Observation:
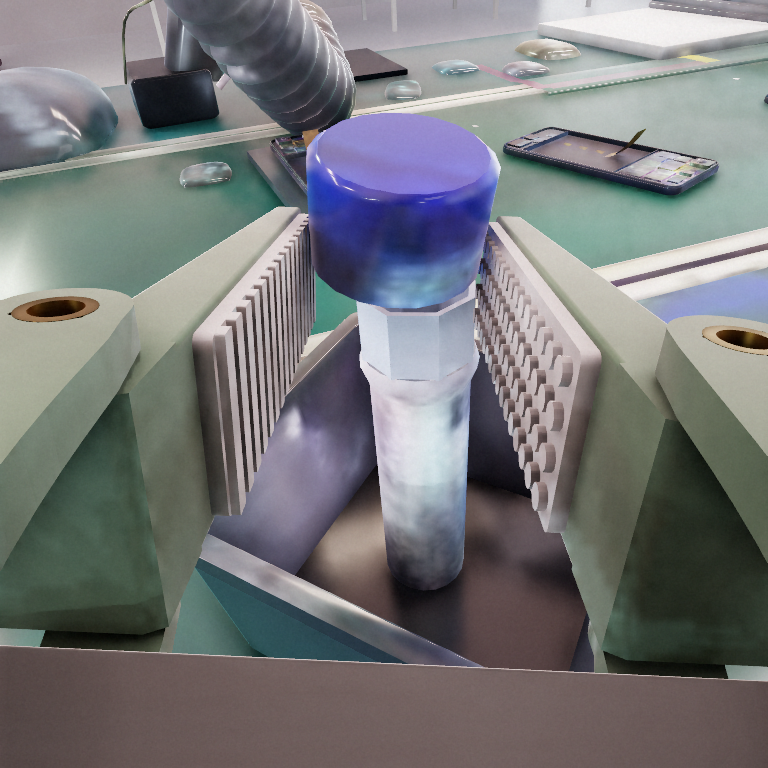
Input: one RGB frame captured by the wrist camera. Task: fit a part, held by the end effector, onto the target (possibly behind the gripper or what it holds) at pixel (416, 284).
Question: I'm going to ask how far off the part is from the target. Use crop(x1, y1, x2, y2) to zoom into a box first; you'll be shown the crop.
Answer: crop(190, 60, 580, 450)
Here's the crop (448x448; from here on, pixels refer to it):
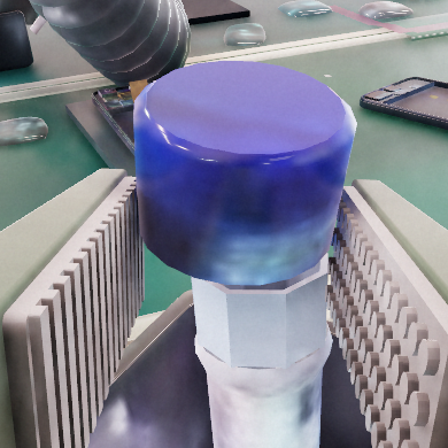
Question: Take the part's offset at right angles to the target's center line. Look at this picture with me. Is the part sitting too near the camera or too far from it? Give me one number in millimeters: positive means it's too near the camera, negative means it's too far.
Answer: +12 mm
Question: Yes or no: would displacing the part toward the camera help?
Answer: No
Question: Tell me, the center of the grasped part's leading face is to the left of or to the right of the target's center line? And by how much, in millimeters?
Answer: 4 mm left
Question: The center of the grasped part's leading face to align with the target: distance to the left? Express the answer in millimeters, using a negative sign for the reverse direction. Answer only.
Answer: -4
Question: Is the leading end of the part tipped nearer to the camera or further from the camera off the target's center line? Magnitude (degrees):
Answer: 8.5° further
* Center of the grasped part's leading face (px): [235, 222]
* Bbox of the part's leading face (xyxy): [138, 170, 332, 285]
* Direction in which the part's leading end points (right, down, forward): [-0.06, 0.68, 0.73]
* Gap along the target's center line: 14 mm
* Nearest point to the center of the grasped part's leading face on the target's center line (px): [258, 193]
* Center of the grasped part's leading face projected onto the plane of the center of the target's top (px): [239, 289]
